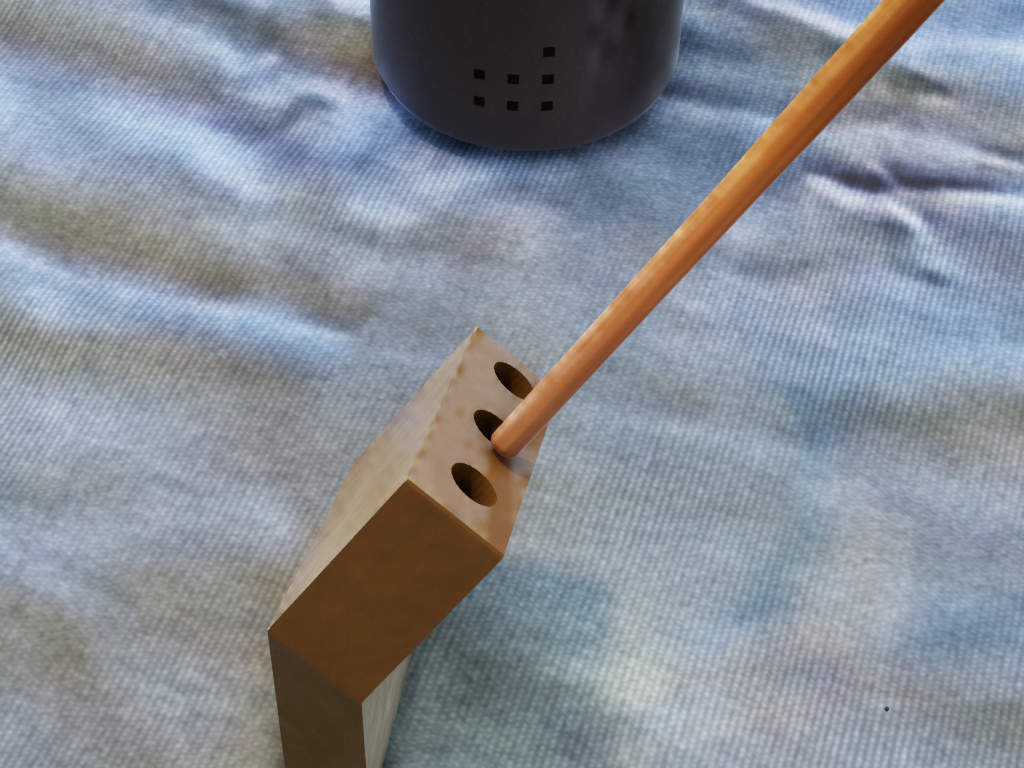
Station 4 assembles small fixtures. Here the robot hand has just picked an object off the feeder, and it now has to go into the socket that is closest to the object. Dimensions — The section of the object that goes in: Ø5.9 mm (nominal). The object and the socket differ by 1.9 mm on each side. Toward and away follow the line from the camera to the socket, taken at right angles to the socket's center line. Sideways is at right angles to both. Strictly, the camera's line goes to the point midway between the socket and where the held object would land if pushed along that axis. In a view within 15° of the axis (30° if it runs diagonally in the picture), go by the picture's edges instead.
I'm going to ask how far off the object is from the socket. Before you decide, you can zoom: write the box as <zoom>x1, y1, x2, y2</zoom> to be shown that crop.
<zoom>390, 290, 640, 540</zoom>
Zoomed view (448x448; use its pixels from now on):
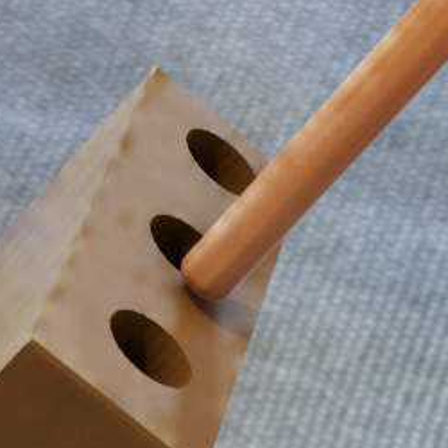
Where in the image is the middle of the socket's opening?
(188, 250)
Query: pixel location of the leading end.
(195, 288)
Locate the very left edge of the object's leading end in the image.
(173, 268)
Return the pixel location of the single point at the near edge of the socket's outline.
(173, 266)
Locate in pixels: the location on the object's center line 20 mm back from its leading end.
(334, 137)
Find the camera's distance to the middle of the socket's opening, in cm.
36.0 cm
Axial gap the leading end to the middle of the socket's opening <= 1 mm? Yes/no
yes
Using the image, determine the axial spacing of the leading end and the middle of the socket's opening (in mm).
0.7
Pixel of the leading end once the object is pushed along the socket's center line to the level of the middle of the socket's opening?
(191, 293)
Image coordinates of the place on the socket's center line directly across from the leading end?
(193, 246)
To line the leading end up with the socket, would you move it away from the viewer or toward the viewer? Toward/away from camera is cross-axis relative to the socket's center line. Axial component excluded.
away
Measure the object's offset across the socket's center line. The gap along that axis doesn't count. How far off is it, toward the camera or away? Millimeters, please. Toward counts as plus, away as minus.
+6.5 mm
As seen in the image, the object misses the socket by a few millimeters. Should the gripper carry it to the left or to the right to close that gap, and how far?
To the left, 3.0 mm
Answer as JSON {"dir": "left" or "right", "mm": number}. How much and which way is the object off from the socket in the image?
{"dir": "right", "mm": 3.0}
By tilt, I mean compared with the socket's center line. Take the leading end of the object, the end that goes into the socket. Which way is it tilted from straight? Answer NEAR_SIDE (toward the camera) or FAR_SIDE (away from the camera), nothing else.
NEAR_SIDE
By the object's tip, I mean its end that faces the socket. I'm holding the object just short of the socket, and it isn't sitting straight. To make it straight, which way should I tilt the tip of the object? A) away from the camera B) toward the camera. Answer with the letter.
A
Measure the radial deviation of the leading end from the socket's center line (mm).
7.2
